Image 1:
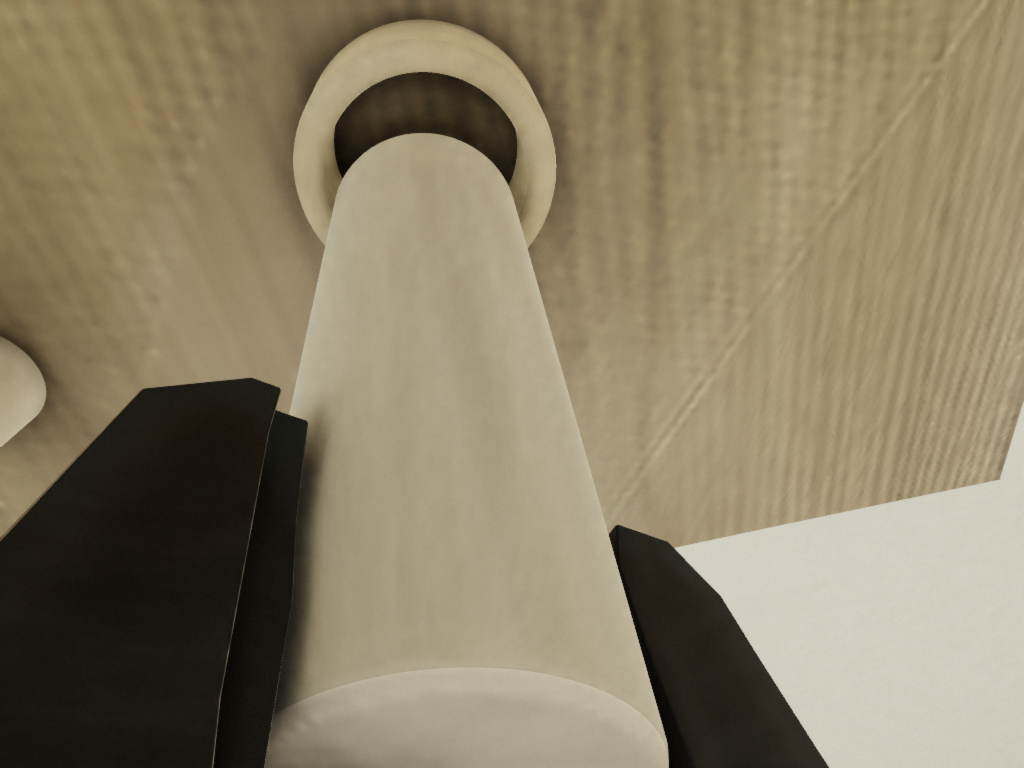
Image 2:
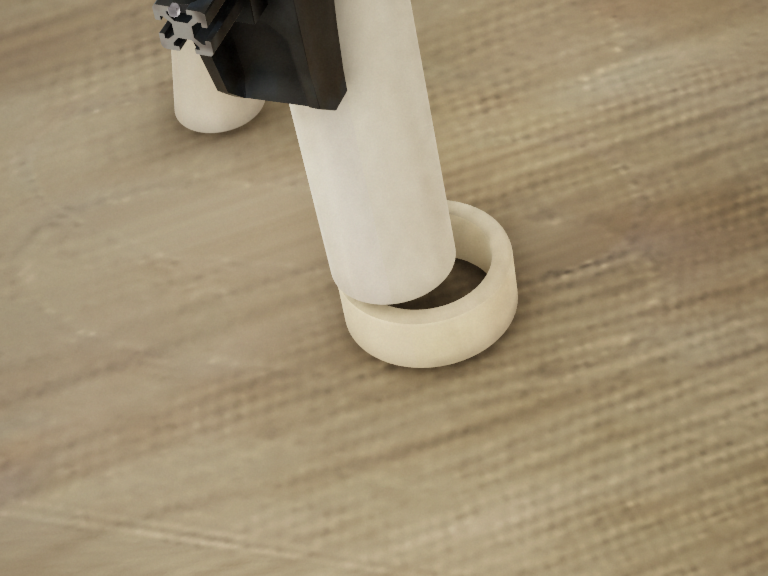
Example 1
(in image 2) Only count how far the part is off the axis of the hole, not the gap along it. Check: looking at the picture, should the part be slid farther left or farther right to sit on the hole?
Farther right
